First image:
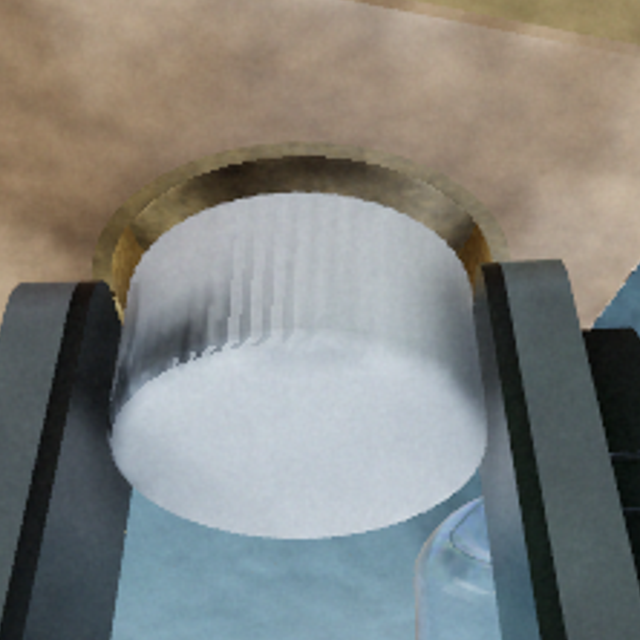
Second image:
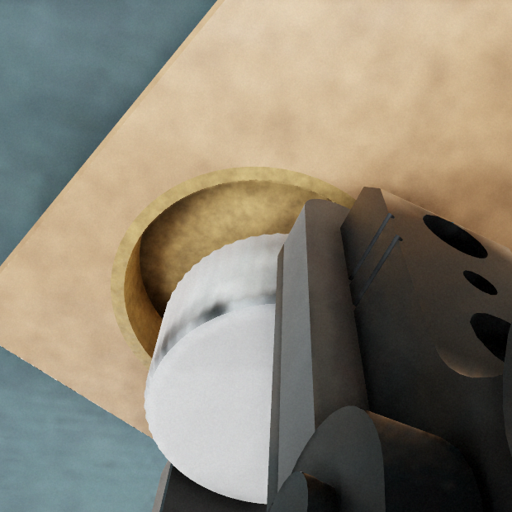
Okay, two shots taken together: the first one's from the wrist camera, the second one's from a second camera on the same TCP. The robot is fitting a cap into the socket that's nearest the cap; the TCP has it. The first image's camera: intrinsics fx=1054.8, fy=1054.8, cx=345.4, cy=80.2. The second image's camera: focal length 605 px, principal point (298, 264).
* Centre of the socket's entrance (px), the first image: (303, 284)
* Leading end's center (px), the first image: (301, 297)
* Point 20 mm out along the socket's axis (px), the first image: (303, 478)
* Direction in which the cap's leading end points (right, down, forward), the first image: [-0.02, -0.66, 0.75]
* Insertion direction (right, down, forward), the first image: [-0.03, -0.68, 0.73]
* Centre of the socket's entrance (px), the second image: (259, 305)
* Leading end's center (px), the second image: (282, 332)
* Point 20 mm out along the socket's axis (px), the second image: (250, 405)
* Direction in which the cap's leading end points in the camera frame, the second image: [-0.04, -0.51, 0.86]
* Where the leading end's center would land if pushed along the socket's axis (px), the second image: (283, 314)
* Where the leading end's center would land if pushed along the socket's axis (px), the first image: (301, 261)
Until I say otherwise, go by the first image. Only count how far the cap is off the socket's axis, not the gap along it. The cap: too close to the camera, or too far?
Too close
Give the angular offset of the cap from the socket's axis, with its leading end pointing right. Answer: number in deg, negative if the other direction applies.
0
